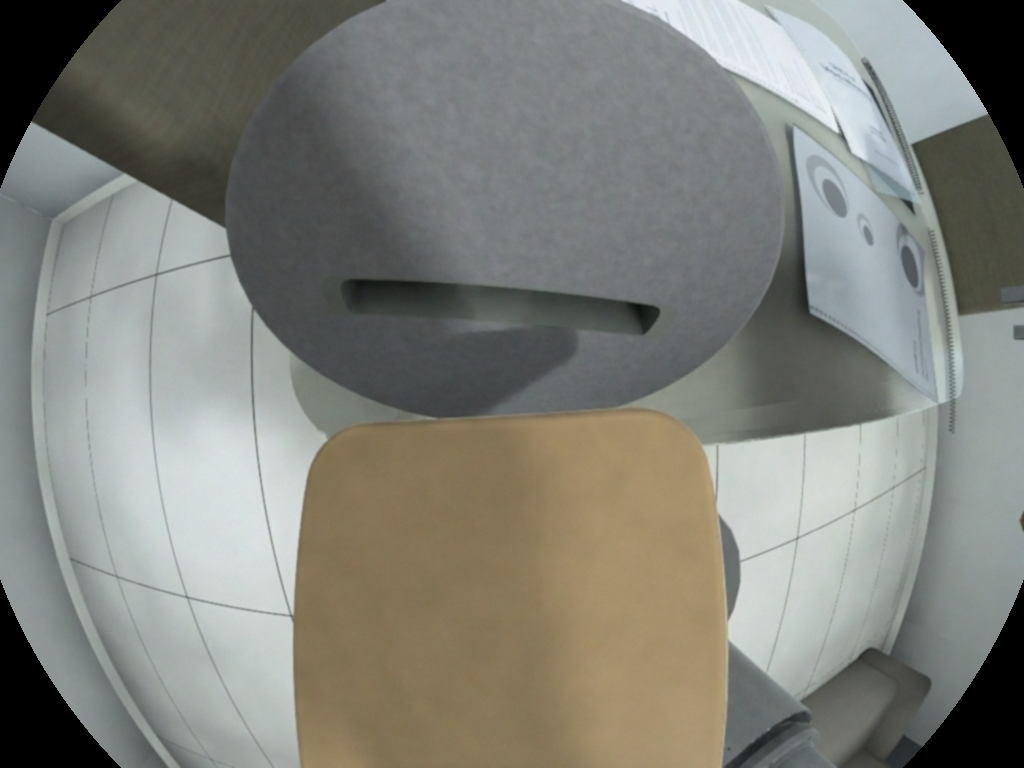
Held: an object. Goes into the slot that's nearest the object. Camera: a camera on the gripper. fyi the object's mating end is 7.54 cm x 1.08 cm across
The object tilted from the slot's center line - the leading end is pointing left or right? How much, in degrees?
0°

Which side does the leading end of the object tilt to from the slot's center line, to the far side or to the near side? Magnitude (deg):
near side, 3°

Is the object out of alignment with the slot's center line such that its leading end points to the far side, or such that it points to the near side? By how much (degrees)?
near side, 3°

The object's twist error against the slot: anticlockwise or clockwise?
The twist error is anticlockwise.

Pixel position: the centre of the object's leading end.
(495, 421)

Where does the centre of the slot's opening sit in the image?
(504, 305)

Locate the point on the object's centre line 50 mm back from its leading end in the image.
(494, 698)

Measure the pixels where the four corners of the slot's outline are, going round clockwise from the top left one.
(337, 278), (665, 307), (646, 336), (347, 313)

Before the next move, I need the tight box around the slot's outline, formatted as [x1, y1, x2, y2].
[337, 278, 665, 336]

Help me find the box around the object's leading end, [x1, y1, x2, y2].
[348, 401, 659, 435]

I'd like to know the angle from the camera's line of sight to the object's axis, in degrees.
68°

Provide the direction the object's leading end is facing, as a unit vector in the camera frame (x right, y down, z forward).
[0.00, -0.88, 0.47]

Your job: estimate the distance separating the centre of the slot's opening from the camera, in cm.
8.7 cm

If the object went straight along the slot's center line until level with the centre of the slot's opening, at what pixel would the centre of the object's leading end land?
(497, 305)

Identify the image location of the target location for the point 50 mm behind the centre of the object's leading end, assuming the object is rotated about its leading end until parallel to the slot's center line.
(496, 702)
